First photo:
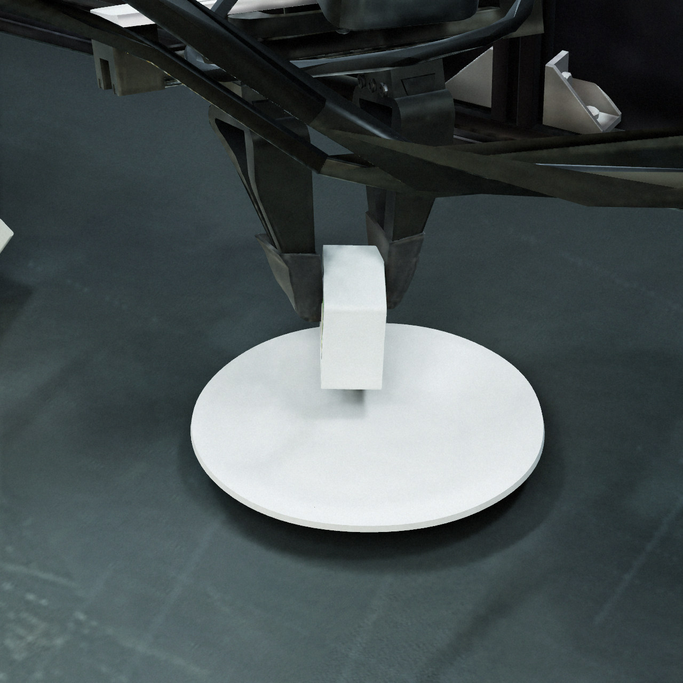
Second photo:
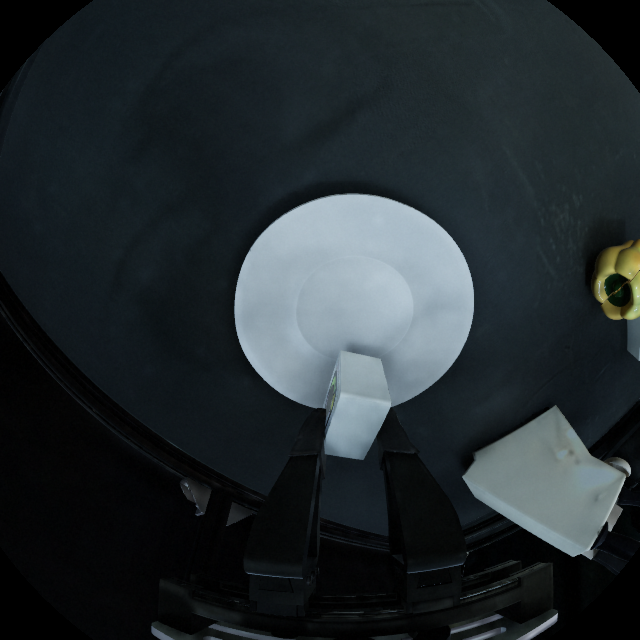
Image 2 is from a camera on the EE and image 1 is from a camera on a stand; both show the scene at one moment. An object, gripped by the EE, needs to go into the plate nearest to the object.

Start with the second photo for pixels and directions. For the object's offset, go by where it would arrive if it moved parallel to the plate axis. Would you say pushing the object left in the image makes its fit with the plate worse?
Yes

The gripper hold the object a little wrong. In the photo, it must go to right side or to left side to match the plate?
Right side

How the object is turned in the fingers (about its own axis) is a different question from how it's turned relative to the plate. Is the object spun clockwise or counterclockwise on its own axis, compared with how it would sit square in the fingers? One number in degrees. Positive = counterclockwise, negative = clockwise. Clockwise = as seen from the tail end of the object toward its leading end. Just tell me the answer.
-18

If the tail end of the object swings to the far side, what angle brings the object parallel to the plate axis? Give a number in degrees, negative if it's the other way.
6

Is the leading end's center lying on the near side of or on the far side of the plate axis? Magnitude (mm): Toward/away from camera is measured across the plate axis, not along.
far side, 32.4 mm
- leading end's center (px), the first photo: x=350, y=357
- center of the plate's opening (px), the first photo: x=368, y=417
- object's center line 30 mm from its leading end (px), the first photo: x=353, y=290
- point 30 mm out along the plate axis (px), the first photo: x=368, y=345
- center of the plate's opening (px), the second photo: x=357, y=325
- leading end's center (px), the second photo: x=350, y=382
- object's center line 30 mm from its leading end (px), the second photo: x=352, y=421
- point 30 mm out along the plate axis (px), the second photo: x=363, y=363
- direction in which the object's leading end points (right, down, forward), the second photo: [0.06, -0.38, 0.92]
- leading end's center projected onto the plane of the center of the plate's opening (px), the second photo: x=350, y=378
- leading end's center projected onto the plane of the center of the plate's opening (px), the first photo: x=350, y=365
